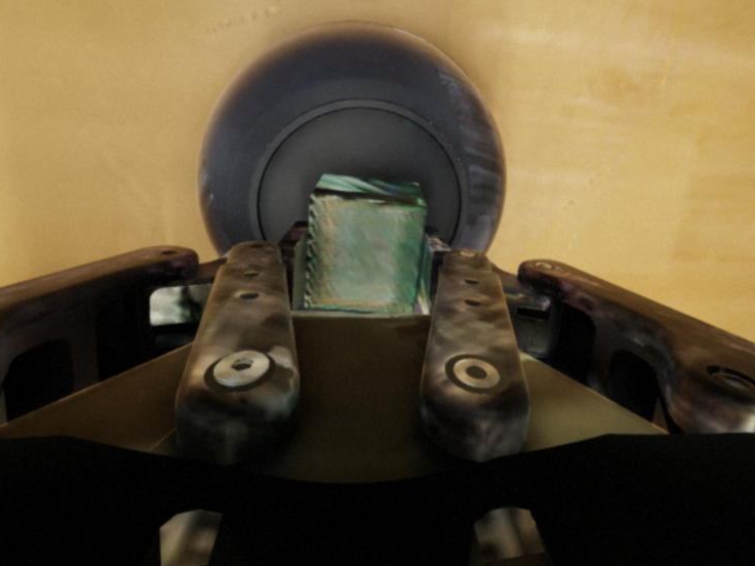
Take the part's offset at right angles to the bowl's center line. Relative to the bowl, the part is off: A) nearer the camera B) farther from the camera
B
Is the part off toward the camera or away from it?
away
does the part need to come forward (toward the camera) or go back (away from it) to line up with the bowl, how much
forward, 4.8 mm
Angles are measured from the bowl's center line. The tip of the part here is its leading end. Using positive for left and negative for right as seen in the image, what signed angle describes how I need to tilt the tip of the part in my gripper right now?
5°
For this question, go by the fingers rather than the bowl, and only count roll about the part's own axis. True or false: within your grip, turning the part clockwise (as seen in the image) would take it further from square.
True
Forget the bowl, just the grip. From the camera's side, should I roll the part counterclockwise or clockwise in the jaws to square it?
counterclockwise
